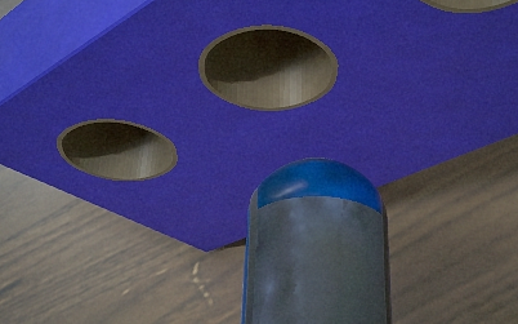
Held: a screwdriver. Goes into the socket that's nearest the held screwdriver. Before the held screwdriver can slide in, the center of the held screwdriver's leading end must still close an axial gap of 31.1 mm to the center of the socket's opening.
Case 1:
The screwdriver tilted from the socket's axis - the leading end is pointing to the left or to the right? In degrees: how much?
1° right
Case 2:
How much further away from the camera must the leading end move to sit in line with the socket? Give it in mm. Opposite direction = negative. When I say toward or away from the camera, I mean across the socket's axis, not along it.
+0.7
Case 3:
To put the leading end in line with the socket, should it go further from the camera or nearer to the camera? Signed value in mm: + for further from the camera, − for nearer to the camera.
+0.7
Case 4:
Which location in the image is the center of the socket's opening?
(268, 71)
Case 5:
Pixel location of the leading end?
(316, 169)
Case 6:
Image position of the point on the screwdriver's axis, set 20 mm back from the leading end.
(316, 244)
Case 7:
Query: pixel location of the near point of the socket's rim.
(267, 29)
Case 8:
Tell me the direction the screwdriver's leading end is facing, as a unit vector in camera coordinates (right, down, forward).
[0.02, -0.83, 0.55]
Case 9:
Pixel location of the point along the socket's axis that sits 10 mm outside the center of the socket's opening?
(267, 101)
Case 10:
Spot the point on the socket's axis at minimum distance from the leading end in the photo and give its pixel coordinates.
(265, 170)
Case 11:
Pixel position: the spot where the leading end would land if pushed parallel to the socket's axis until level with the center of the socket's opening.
(315, 70)
